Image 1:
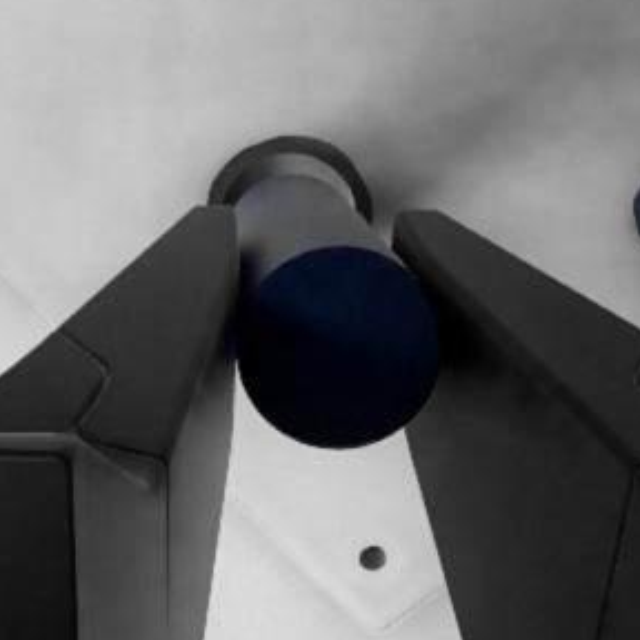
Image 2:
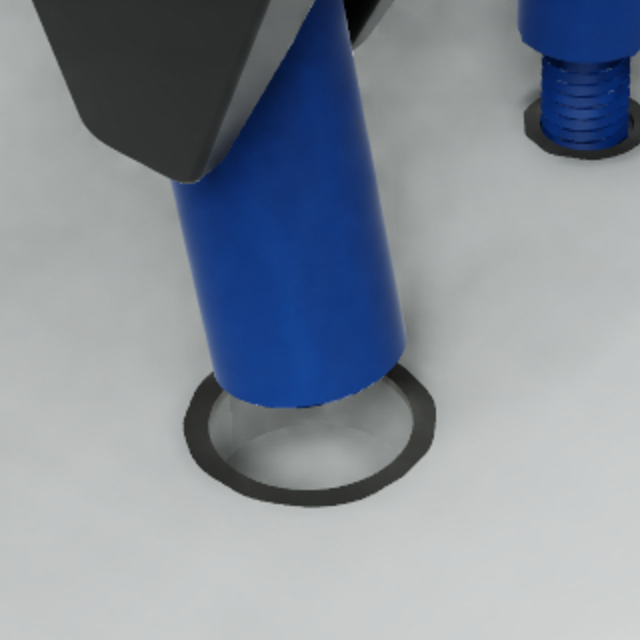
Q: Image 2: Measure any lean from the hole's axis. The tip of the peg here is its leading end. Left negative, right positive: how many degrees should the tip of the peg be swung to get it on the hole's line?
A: -8°
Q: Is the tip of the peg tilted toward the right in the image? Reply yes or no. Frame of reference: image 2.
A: yes
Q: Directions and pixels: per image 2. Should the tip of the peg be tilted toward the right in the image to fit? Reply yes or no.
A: no
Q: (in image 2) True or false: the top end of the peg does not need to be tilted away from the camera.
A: True
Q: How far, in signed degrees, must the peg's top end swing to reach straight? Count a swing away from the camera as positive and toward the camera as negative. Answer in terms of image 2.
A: -7°
